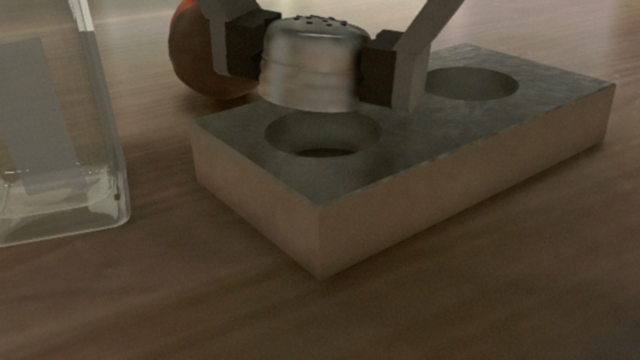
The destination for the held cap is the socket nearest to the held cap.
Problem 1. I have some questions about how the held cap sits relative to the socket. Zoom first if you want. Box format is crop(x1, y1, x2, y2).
crop(210, 0, 430, 220)
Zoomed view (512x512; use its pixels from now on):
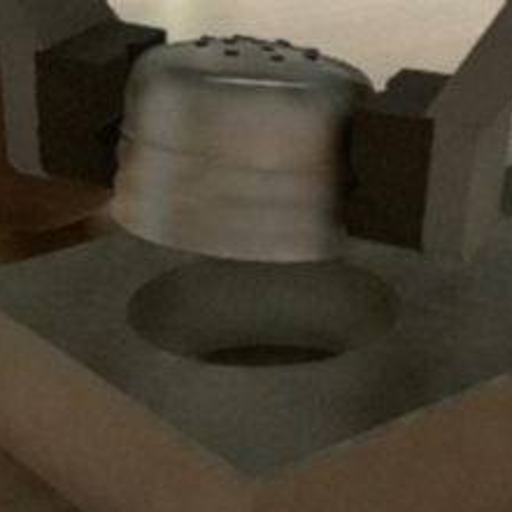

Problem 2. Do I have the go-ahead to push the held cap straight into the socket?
No. Swing the held cap's tail end 7 degrees left and 6 degrees towards the camera, pivoting on its bottom. Shift the held cap 2.6 mm right and 12.4 mm towards the camera. Then guide it straight in.
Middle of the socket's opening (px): (263, 304)
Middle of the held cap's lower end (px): (240, 222)
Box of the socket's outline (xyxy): [125, 252, 401, 366]
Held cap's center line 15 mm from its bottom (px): (252, 104)
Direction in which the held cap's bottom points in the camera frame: [-0.10, 0.91, 0.39]
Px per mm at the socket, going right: 8.2
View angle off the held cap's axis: 75 degrees
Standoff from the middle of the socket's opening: 6.0 mm
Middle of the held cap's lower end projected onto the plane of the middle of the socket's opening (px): (241, 266)
